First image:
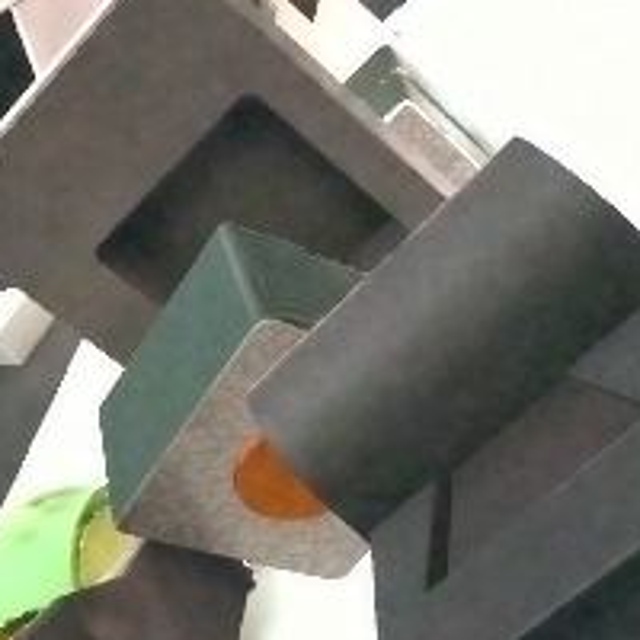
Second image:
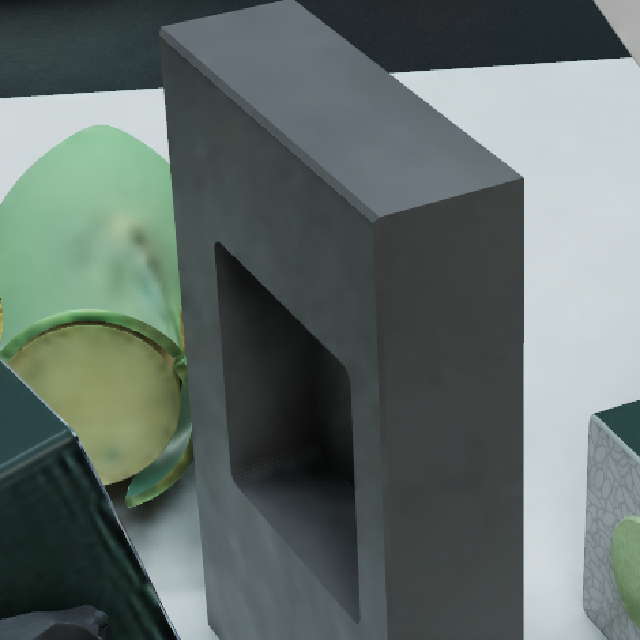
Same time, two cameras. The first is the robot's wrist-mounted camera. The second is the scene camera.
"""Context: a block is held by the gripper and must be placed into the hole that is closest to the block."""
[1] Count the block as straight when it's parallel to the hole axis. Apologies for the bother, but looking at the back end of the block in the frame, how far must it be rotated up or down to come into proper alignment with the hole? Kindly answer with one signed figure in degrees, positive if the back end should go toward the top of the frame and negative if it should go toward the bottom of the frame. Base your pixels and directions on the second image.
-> +13°
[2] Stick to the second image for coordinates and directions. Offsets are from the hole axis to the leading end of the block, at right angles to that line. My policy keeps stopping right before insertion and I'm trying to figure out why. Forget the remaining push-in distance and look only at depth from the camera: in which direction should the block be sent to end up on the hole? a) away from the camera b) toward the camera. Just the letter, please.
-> b
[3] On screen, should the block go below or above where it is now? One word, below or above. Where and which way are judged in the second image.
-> above
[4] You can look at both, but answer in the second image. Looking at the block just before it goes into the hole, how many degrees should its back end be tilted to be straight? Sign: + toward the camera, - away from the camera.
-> +8°
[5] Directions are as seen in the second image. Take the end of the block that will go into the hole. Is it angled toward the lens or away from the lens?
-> Toward the lens
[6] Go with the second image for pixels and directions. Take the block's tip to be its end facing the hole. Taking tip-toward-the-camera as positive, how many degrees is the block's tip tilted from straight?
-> 8 degrees
